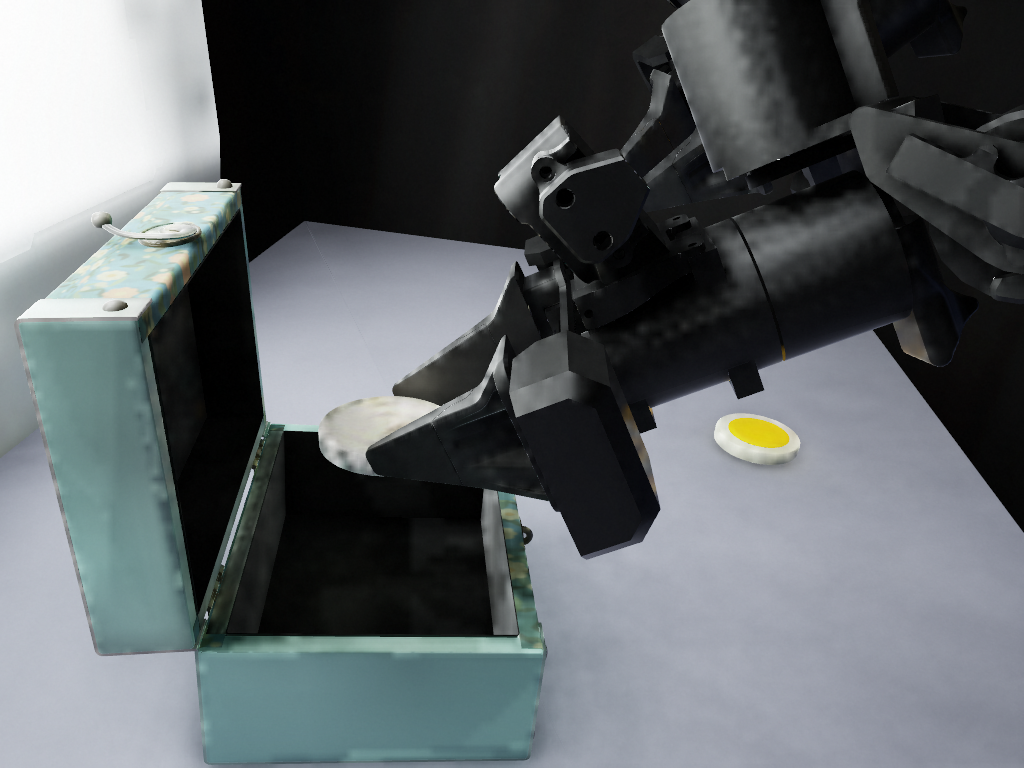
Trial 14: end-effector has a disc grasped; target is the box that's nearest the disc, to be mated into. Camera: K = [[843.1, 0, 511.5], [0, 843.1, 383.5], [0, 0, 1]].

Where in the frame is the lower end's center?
(389, 443)
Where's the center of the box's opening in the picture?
(383, 517)
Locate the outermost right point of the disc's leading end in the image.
(457, 443)
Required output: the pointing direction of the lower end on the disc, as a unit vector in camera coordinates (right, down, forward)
[-0.06, 0.91, 0.40]
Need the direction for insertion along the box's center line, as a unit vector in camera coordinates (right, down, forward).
[-0.10, 0.89, 0.44]
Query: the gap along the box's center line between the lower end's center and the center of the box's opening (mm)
36.1
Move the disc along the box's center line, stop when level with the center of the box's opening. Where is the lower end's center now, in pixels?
(386, 515)
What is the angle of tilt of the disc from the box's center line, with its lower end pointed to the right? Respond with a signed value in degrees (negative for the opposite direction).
+2.3
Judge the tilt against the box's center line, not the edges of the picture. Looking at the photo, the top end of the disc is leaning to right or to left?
left
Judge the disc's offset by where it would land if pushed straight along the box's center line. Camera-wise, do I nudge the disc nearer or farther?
nearer
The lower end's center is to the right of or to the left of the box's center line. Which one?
Right
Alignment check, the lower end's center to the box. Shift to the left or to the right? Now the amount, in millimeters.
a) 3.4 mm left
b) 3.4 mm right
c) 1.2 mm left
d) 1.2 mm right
c
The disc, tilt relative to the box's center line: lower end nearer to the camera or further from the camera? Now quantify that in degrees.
2.6° nearer
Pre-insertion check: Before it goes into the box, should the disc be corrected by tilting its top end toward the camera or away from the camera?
Its top end should be tilted 2.6° toward the camera.
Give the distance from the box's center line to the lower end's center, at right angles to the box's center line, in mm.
1.9
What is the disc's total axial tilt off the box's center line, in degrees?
3.5
